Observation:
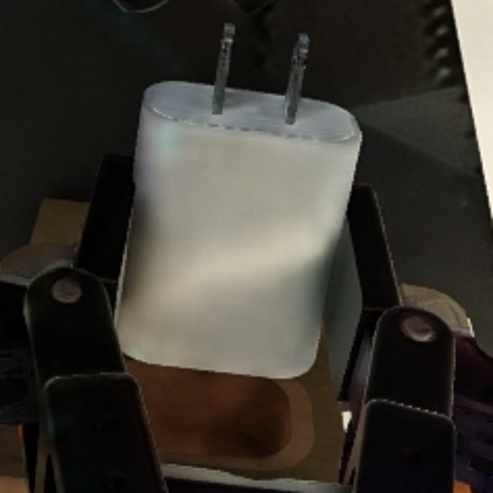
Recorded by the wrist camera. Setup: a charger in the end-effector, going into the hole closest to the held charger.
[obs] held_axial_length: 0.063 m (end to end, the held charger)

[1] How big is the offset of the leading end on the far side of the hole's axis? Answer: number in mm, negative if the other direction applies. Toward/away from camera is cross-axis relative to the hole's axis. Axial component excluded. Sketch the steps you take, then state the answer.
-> Leading end at (213, 338), hole at (191, 407)
Gap along the axis ≈ 14.4 mm
Pushed straight in, it lands at (204, 395)
Its miss has a component of 13.6 px away from the camera
Scale that way ≈ 3.5 px/mm
Offset = 13.6 / 3.5 = 3.9 mm
Answer: 3.9

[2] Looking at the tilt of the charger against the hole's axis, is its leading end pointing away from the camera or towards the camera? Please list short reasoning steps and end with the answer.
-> If it were straight, the charger would be seen about 51° from end-on
It's seen about 58° from end-on
Its rear end leans 58 - 51 = 7° away from the camera, so its leading end points towards the camera
Answer: towards

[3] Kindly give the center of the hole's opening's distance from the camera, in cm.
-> 21.4 cm

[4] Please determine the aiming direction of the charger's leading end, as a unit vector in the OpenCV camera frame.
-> [-0.15, 0.92, 0.36]

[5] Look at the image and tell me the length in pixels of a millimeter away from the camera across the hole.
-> 3.6

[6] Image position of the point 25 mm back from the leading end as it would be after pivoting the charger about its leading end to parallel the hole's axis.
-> (230, 230)
